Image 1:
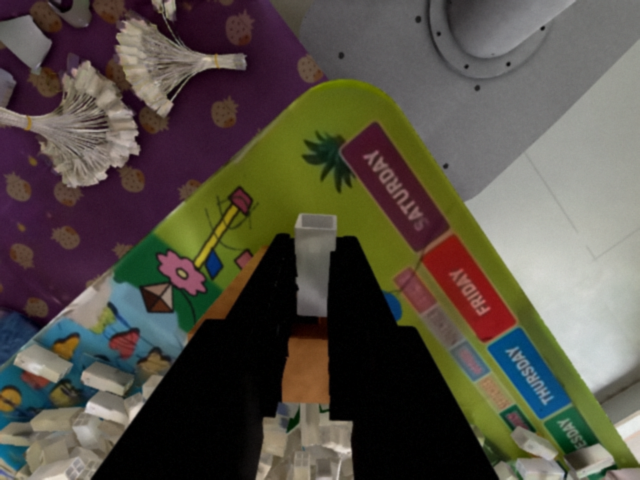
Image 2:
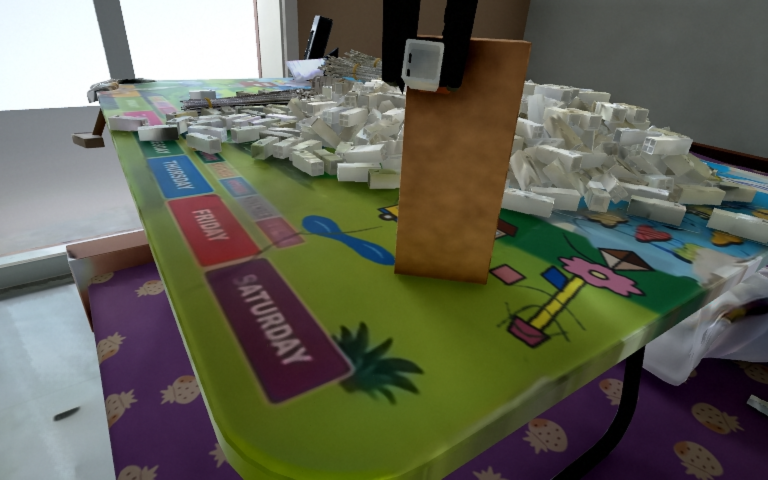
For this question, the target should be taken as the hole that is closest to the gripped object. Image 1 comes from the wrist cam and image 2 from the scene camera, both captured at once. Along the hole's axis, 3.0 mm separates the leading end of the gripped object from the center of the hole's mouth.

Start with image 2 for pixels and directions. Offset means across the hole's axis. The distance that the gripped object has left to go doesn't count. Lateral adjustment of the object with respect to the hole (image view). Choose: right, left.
Right
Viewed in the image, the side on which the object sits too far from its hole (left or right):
Left
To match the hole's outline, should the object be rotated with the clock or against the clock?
against
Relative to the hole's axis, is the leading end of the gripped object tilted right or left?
Left
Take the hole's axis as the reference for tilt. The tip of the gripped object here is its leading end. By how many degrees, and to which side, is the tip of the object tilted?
2° to the left
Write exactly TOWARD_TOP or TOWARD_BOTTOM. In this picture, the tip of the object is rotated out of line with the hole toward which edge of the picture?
TOWARD_BOTTOM
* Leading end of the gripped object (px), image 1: (313, 305)
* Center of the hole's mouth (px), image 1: (302, 313)
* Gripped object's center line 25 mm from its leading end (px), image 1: (316, 224)
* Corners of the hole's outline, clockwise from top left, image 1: (286, 304), (319, 305), (320, 324), (282, 322)
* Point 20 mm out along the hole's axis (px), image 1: (305, 247)
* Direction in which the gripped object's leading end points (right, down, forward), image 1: [-0.04, 0.90, 0.44]
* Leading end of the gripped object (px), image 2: (424, 75)
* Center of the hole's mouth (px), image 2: (435, 76)
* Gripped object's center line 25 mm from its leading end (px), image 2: (422, 61)
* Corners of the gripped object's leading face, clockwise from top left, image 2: (413, 58), (441, 61), (436, 91), (408, 88)
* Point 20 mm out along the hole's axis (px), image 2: (432, 84)
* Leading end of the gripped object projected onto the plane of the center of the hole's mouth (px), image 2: (425, 74)
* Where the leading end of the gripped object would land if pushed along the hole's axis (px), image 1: (313, 314)
